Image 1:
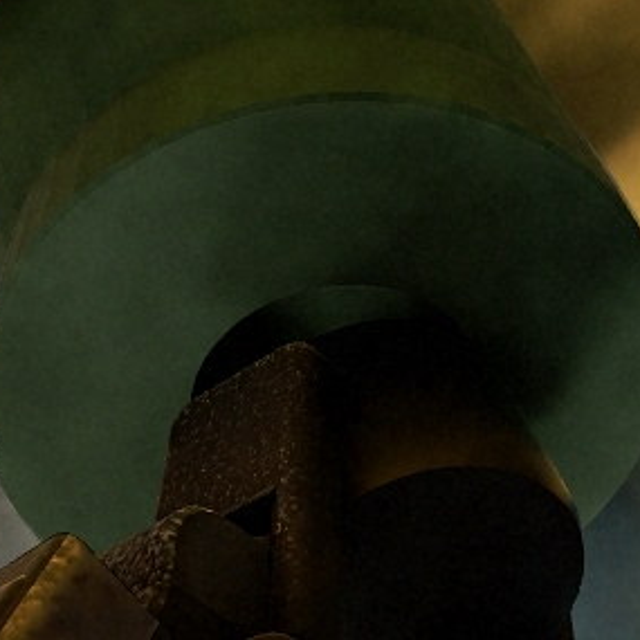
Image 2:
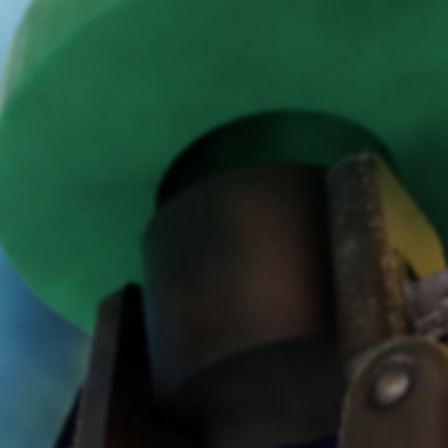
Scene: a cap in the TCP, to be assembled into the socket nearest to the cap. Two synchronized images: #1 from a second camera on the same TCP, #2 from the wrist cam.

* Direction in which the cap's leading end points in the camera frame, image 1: [-0.26, -0.41, 0.87]
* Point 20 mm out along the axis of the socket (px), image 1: [358, 522]
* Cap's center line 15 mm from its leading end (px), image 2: [278, 323]
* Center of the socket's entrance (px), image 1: [340, 407]
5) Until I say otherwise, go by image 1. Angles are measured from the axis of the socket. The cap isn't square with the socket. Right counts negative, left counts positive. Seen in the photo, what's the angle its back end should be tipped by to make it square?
7.3°
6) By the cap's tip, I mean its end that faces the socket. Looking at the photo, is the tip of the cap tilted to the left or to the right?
To the left.
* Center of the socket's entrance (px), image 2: [279, 205]
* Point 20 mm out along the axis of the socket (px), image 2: [296, 307]
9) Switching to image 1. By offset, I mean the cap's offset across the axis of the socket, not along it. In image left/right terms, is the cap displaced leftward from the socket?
No
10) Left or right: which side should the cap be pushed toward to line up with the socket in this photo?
left
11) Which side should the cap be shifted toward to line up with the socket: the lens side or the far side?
the lens side
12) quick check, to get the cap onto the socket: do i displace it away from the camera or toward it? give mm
toward the camera, 3.6 mm
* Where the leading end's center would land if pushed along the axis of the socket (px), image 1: [368, 423]
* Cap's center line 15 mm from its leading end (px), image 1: [403, 520]
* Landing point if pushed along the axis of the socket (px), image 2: [257, 222]
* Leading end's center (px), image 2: [259, 240]
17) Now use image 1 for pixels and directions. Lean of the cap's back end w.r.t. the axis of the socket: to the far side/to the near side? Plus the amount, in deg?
Near side, 3.9°
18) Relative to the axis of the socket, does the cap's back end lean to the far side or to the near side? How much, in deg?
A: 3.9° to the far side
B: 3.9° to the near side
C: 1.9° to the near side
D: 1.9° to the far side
B
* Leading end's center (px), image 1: [372, 443]
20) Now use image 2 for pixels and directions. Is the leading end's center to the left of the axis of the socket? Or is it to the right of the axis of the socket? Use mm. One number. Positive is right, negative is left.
-3.8
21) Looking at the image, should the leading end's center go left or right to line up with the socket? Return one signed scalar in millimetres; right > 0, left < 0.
+3.8
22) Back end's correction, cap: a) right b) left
b
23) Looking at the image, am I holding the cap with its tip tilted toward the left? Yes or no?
Yes
